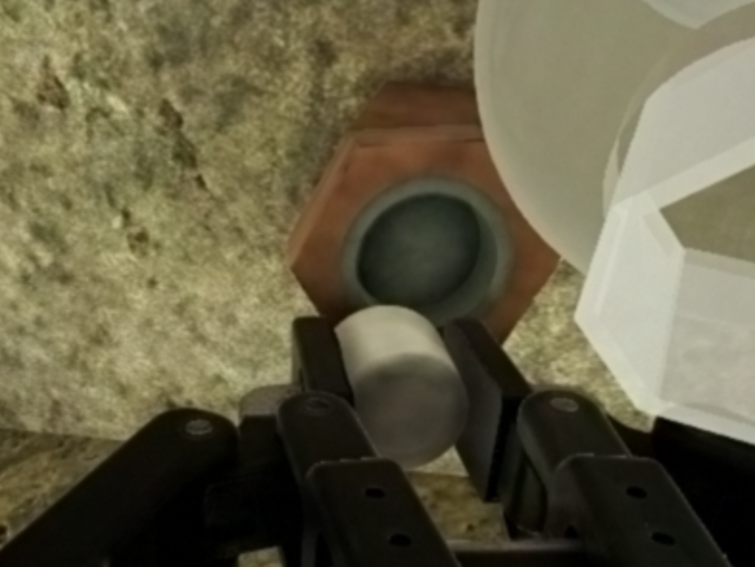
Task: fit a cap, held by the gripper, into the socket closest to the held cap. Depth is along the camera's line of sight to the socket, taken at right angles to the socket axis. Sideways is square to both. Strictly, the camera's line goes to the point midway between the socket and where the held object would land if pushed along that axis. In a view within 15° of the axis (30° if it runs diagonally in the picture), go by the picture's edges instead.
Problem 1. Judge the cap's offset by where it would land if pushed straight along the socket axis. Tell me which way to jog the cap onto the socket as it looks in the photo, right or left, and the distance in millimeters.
Right, 17 millimeters

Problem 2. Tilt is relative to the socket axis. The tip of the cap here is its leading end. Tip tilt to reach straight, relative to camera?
3.6° away from the camera.

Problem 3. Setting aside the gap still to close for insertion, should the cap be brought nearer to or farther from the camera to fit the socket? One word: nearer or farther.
nearer

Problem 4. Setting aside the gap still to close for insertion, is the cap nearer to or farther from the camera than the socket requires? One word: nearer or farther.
farther
